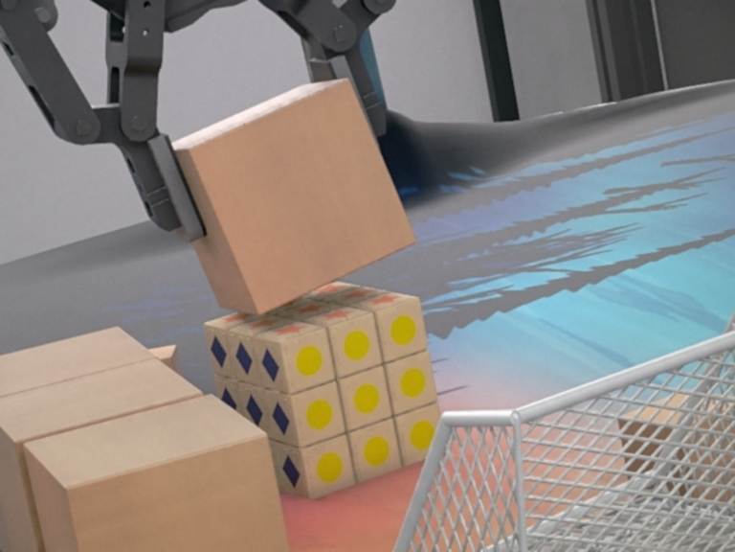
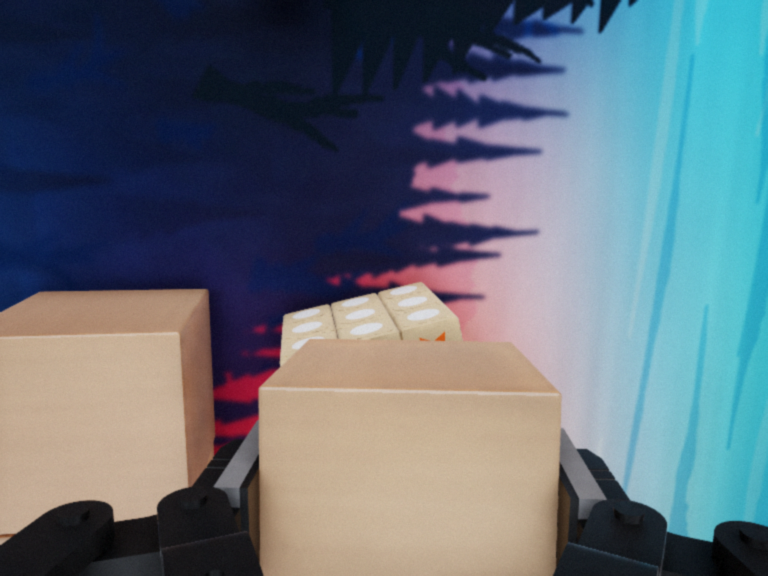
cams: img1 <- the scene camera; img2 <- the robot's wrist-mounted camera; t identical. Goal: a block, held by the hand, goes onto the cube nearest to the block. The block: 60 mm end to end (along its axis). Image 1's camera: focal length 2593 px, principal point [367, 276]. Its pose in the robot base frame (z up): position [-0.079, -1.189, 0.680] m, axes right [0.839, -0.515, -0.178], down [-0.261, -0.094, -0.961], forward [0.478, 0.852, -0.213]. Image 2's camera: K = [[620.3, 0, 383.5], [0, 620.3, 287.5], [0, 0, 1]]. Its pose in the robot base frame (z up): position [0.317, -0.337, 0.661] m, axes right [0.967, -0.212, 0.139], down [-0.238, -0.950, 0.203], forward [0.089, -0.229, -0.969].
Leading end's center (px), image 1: [316, 276]
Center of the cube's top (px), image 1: [309, 308]
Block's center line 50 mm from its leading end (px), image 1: [259, 141]
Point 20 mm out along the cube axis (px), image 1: [299, 252]
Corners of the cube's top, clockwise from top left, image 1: [201, 322], [337, 279], [421, 295], [279, 340]
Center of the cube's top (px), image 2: [389, 422]
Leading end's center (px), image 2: [408, 440]
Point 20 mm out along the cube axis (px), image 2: [399, 451]
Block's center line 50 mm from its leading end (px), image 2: [407, 514]
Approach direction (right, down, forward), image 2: [-0.14, -0.20, 0.97]
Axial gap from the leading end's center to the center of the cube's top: 11 mm
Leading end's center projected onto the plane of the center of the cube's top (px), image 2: [402, 424]
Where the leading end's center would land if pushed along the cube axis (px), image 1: [322, 306]
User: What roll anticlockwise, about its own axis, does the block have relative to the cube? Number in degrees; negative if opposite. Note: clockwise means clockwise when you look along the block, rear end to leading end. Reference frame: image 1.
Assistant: -13
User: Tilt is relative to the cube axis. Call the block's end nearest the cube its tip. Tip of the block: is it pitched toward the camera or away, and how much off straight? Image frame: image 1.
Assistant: Toward, 4°
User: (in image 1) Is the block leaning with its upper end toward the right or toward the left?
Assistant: Its upper end is leaning toward the left.
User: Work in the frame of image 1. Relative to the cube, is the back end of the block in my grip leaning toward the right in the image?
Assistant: No
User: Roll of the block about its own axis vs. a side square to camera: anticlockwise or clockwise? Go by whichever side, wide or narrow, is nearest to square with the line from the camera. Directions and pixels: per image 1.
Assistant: Anticlockwise
